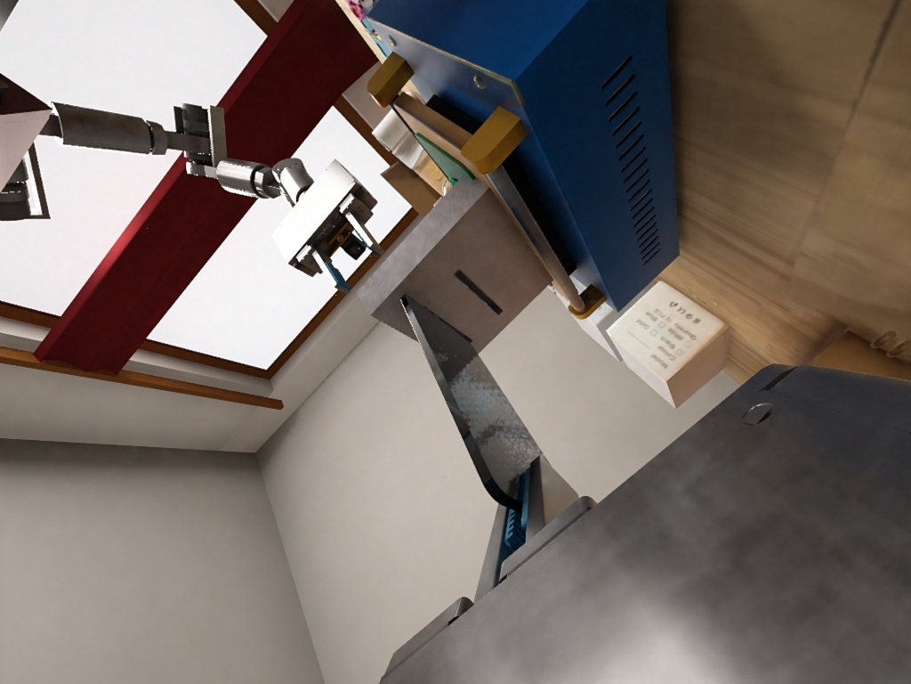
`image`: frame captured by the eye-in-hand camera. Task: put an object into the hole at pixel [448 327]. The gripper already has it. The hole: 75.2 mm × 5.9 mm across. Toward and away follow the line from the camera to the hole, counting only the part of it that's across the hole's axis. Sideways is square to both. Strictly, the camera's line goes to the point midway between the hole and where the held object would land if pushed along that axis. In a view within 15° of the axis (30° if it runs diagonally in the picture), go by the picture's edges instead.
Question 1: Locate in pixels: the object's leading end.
(437, 322)

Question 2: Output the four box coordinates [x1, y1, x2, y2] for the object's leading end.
[400, 292, 469, 347]

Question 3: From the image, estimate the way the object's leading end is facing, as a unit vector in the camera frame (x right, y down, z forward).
[-0.31, -0.51, 0.80]

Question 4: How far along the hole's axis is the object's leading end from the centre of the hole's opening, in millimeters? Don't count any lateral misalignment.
12.8 mm

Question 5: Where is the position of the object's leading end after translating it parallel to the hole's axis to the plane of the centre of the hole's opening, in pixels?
(429, 311)

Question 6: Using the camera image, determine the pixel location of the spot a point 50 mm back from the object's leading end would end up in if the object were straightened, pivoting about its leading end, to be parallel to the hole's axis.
(473, 368)

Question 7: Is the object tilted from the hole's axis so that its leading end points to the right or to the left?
Right

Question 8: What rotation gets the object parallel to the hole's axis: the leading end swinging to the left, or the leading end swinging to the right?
Left

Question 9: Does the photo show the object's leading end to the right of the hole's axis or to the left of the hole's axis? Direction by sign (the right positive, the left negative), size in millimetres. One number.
-3.8

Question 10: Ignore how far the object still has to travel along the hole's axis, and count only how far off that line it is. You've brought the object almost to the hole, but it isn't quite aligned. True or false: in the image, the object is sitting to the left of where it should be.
True

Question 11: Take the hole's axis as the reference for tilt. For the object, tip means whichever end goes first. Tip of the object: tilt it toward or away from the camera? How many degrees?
Toward, 17°

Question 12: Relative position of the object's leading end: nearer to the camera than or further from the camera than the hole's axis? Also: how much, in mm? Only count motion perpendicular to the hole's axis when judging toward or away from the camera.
Nearer, 28.0 mm

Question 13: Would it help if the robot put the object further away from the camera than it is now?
Yes
